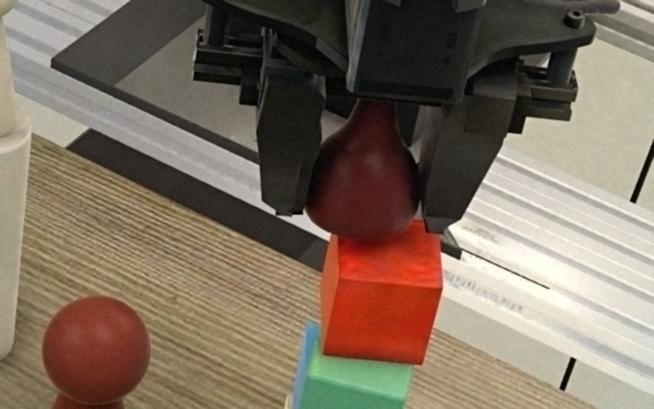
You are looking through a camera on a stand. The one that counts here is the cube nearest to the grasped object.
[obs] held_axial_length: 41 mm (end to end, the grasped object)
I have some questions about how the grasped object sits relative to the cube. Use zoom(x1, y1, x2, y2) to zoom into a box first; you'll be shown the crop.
zoom(230, 70, 510, 350)
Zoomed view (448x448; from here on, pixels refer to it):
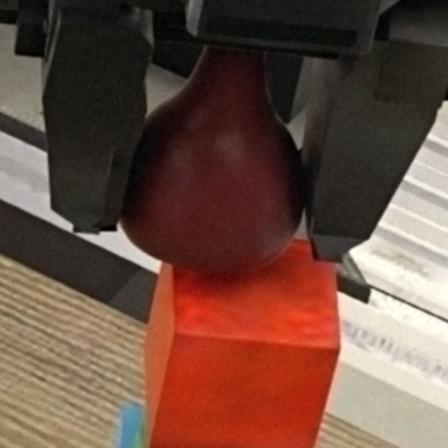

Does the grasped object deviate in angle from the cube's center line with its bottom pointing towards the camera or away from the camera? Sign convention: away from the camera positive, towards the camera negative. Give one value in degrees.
-12

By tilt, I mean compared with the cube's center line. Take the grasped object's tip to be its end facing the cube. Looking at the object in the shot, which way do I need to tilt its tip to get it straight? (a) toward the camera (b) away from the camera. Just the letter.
b

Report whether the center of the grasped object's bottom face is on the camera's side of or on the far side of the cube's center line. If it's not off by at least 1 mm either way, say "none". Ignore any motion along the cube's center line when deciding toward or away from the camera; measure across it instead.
far side

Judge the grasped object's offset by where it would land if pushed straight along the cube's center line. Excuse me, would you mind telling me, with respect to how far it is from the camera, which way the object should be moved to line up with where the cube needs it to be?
Nearer the camera

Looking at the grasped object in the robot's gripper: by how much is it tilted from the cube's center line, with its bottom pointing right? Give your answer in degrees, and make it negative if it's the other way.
2
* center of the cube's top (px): (254, 283)
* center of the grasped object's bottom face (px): (201, 236)
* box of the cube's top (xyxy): [169, 219, 343, 350]
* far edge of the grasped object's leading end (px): (210, 201)
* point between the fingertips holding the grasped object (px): (206, 212)
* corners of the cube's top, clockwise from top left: (169, 219), (335, 240), (343, 350), (170, 328)
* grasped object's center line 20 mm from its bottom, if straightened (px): (221, 144)
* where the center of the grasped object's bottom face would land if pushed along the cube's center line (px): (196, 256)
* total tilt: 12°
